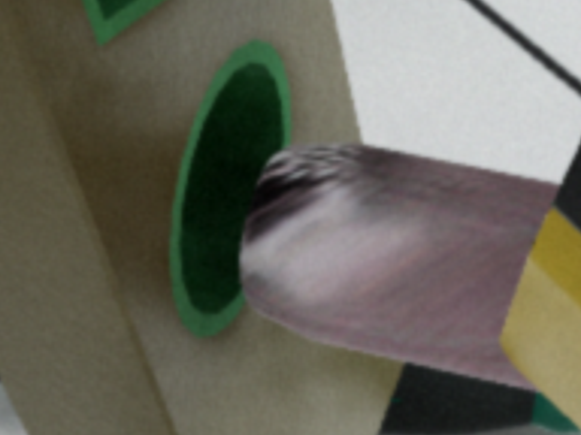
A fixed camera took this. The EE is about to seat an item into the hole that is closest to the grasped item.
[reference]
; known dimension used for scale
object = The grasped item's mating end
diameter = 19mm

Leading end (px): (258,224)
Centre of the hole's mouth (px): (234,189)
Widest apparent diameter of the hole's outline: 256 px
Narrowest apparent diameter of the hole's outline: 91 px
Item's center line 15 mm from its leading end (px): (408,256)
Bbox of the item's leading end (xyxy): [227, 145, 287, 304]
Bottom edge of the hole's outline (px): (207,316)
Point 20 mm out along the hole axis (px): (436,230)
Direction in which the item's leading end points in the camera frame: [-0.95, -0.19, 0.25]
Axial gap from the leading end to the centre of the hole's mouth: 1.5 mm
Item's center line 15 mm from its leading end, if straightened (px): (406,256)
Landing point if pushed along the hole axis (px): (243,221)

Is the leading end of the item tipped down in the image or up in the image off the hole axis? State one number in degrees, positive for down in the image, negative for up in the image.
0

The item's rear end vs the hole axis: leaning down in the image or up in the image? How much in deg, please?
0 deg

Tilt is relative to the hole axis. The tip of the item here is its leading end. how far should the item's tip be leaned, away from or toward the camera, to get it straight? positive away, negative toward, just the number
+2°

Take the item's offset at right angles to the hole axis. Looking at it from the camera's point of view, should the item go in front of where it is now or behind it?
front

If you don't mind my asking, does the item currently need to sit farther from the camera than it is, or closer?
closer

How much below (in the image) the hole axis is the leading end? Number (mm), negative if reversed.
2.8
